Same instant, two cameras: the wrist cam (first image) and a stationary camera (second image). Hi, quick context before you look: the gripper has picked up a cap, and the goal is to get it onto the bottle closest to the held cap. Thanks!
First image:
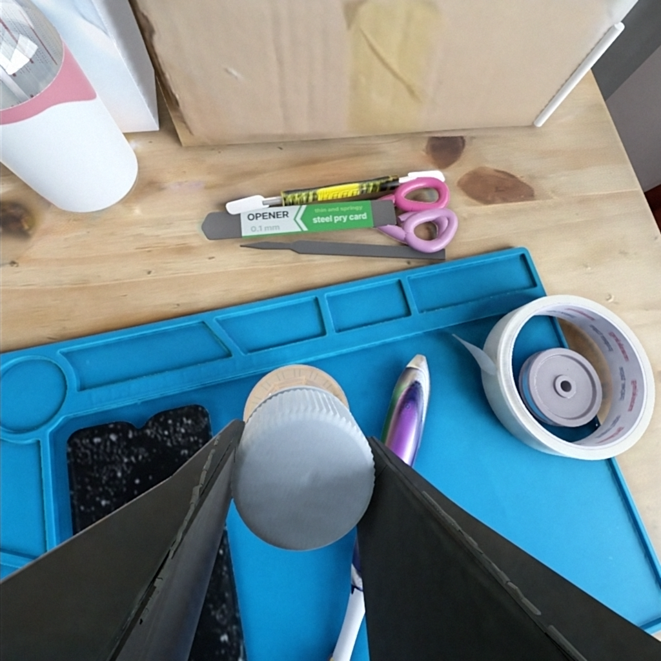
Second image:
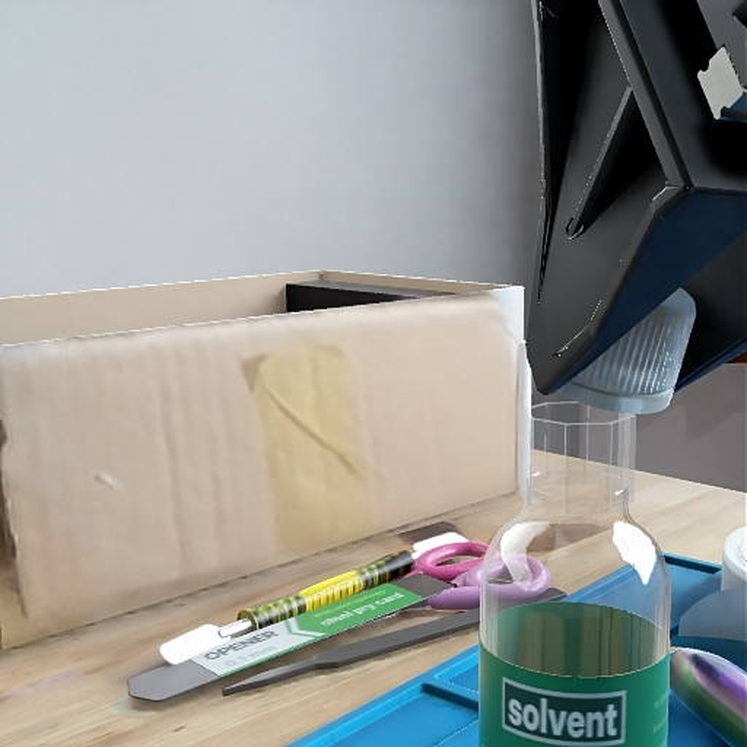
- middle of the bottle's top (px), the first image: (297, 418)
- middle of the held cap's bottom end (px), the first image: (300, 441)
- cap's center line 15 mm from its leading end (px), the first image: (303, 465)
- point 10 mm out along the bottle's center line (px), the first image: (297, 419)
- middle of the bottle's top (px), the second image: (577, 412)
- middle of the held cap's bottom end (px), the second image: (599, 382)
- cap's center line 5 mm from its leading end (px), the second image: (605, 362)
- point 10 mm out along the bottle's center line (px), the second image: (578, 369)
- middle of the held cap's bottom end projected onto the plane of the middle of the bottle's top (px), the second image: (599, 416)
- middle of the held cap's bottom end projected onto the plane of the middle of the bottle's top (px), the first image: (300, 439)
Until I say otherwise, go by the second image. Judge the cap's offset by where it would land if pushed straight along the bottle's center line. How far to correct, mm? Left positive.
5.0 mm
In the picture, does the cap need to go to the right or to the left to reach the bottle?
It needs to go to the left.
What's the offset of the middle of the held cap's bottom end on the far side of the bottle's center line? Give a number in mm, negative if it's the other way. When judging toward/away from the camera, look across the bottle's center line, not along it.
-3.6
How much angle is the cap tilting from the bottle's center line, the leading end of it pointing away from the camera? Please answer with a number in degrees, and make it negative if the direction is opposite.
10
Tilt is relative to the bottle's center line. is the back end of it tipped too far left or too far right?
right
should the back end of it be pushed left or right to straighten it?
left
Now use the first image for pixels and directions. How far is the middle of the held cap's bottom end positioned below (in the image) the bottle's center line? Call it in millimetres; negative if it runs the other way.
6.1
